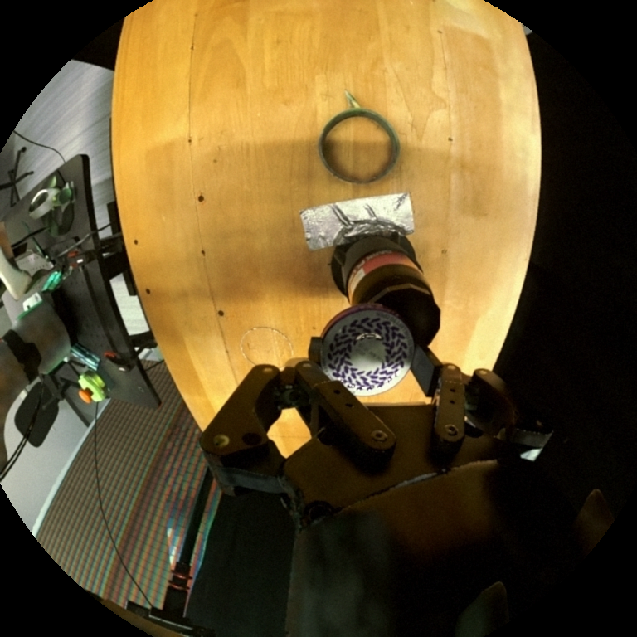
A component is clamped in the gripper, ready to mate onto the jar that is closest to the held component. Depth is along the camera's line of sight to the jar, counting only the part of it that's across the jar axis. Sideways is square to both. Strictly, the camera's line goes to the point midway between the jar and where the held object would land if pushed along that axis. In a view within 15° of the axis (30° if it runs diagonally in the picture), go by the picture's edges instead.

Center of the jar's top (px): (403, 326)
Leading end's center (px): (366, 350)
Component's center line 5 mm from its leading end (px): (367, 353)
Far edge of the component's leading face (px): (379, 387)
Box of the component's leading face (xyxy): [317, 303, 412, 390]
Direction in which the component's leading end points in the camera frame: [0.02, -0.30, 0.95]
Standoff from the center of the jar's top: 14 mm
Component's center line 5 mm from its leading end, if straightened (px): (367, 355)
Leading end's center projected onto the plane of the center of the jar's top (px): (364, 339)
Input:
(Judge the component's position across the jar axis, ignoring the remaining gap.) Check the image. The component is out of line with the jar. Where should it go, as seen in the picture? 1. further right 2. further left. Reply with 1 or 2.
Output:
1
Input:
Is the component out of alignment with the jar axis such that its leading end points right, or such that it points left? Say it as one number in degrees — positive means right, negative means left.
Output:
-7
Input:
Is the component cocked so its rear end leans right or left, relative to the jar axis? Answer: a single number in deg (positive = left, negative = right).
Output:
-7
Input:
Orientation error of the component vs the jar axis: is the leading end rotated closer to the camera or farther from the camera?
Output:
Farther
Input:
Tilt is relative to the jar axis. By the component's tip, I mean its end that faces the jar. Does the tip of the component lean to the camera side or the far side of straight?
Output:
It leans to the far side, by 11°.
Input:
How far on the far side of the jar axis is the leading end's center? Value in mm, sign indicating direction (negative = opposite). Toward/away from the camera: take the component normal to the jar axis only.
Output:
1
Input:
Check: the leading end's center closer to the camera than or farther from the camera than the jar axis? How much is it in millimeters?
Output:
1 mm farther
